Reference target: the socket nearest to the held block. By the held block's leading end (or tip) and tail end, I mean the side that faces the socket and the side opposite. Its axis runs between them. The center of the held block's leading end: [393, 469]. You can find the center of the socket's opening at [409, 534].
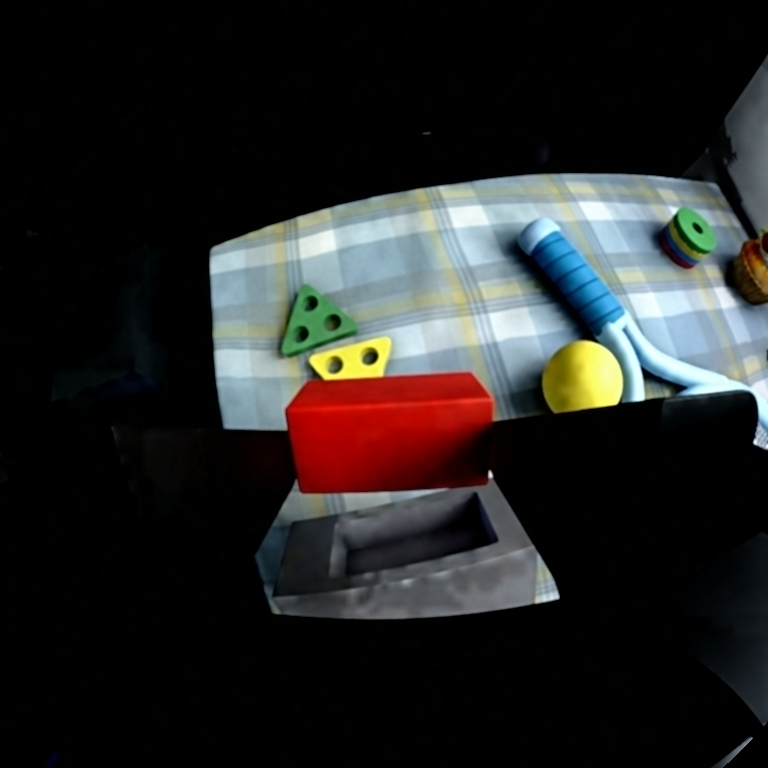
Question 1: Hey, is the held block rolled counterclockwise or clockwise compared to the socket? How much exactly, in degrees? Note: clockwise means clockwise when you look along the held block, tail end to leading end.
3° clockwise
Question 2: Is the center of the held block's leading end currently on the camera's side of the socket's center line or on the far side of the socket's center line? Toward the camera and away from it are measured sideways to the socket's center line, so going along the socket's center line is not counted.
Camera's side
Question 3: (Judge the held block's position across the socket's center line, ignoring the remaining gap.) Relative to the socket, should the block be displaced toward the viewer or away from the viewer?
Away from the viewer
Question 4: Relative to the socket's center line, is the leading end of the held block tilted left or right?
Left
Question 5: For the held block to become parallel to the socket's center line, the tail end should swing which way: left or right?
Left
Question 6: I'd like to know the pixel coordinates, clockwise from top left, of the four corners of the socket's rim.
[335, 523], [476, 491], [499, 541], [328, 578]
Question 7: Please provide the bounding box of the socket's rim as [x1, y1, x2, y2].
[328, 491, 499, 578]
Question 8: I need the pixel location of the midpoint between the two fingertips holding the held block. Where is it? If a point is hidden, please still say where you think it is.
[396, 439]
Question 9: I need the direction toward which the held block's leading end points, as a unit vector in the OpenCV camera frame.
[0.06, 0.95, 0.29]
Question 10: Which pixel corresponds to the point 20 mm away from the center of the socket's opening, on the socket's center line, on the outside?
[398, 496]
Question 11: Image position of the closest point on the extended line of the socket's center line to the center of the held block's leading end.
[389, 464]
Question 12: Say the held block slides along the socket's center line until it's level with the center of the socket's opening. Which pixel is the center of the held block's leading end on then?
[413, 540]
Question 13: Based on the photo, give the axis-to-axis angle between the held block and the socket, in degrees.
10
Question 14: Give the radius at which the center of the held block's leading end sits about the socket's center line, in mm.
4.3
